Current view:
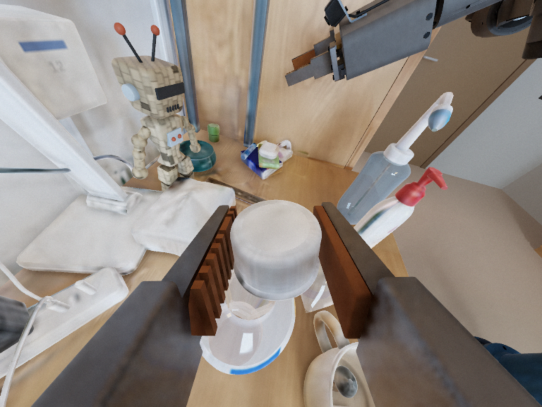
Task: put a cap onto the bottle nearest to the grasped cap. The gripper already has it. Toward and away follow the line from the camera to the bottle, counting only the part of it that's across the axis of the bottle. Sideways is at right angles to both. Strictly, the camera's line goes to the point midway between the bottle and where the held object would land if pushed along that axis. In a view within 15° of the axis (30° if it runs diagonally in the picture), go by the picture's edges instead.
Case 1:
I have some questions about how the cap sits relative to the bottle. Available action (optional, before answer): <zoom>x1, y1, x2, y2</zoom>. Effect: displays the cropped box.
<zoom>180, 210, 320, 350</zoom>
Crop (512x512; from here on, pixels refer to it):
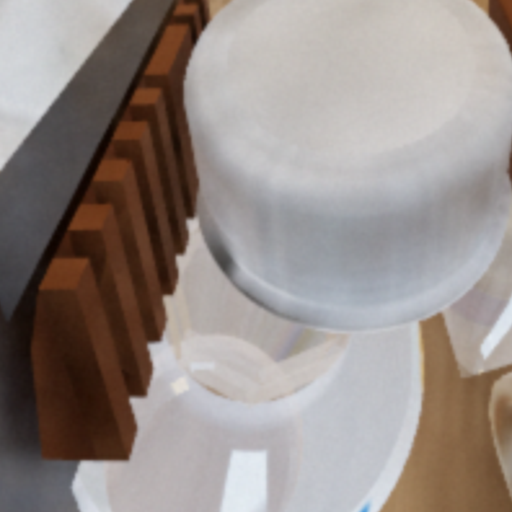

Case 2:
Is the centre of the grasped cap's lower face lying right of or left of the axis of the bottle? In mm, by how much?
right, 4.6 mm

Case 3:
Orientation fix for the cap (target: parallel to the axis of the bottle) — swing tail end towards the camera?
yes

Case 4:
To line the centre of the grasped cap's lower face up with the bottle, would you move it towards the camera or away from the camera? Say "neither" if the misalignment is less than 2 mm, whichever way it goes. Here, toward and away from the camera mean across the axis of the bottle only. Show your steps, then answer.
Lower end at (351, 176), bottle at (269, 260)
Gap along the axis ≈ 18.0 mm
Pushed straight on, it lands at (319, 242)
Its miss has a component of 37.6 px away from the camera
Scale that way ≈ 8.61 px/mm
Offset = 37.6 / 8.61 = 4.4 mm
=> towards
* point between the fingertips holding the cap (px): (350, 43)
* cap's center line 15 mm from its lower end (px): (350, 69)
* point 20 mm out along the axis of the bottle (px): (294, 186)
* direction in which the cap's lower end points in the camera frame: [0.02, 0.80, 0.61]
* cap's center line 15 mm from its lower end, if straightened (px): (389, 96)
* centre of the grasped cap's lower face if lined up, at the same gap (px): (291, 195)
